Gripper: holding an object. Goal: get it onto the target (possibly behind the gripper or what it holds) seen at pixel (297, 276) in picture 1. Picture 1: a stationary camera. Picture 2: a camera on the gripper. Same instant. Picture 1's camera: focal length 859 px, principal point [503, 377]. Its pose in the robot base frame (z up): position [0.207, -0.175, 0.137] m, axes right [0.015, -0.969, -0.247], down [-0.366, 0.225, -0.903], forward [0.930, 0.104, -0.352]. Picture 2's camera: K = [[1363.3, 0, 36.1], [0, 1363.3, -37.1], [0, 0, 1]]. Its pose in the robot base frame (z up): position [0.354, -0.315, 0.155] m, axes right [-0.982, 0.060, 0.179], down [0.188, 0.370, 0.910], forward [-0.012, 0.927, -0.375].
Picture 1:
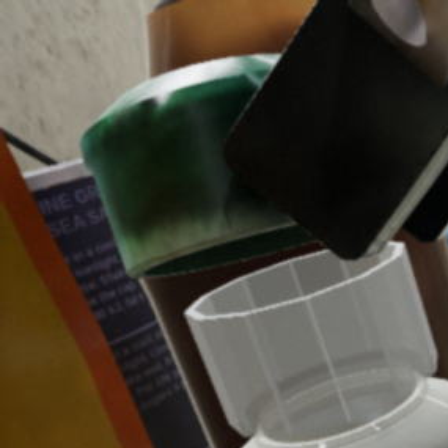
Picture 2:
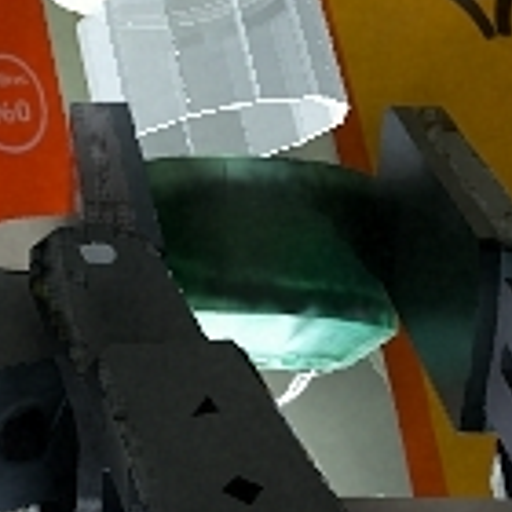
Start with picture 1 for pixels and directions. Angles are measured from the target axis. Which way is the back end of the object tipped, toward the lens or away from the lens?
Away from the lens

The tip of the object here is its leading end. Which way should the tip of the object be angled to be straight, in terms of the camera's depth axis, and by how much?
Away from the camera, 12.7°

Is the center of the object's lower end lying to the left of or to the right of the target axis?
Left

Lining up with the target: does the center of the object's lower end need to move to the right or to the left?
Right

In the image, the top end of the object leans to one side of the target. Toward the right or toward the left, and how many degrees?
Toward the right, 1.9°

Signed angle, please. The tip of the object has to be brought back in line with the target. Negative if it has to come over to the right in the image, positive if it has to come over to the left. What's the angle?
-1.9°
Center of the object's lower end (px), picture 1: [267, 245]
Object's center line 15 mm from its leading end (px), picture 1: [235, 144]
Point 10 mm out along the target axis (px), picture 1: [274, 211]
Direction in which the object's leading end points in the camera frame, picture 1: [0.27, 0.95, 0.13]
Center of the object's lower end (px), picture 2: [235, 183]
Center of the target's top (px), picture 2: [224, 138]
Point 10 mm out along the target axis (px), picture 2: [241, 211]
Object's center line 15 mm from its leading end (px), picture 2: [236, 297]
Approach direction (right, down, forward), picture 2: [-0.18, -0.91, 0.37]
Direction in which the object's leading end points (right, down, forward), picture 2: [0.04, -0.94, 0.33]
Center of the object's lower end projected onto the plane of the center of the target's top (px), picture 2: [226, 142]
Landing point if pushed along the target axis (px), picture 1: [280, 281]

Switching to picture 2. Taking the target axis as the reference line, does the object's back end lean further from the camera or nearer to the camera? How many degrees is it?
Further, 0.5°

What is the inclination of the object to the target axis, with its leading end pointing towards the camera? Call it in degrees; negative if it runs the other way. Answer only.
+0.5
